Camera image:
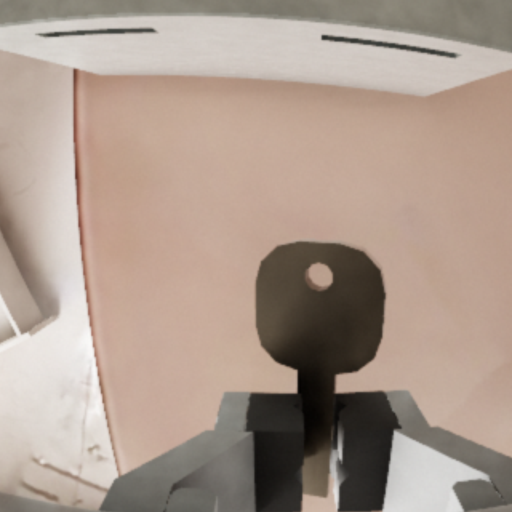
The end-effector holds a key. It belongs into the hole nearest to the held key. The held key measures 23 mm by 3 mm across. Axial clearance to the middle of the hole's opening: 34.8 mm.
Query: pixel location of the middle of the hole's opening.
(392, 45)
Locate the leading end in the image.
(321, 241)
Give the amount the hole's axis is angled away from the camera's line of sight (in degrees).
78
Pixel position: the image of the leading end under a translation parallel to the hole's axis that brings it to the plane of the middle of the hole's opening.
(340, 37)
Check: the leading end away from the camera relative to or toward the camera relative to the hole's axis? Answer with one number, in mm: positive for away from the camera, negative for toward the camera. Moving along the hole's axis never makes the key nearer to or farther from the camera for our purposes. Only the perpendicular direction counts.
-2.7
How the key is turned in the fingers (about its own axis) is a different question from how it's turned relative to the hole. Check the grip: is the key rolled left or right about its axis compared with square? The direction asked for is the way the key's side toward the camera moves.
Left
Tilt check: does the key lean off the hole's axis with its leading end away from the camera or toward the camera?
Away
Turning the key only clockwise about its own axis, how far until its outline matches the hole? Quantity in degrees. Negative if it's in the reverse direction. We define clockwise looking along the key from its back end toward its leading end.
+14
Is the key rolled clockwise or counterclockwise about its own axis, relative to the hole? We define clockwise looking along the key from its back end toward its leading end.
Counterclockwise
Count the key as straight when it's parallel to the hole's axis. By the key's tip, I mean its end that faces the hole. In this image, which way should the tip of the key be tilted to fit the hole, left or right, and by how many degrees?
Right, 5 degrees
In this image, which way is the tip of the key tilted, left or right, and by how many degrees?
Left, 5 degrees
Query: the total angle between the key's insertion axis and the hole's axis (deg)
5
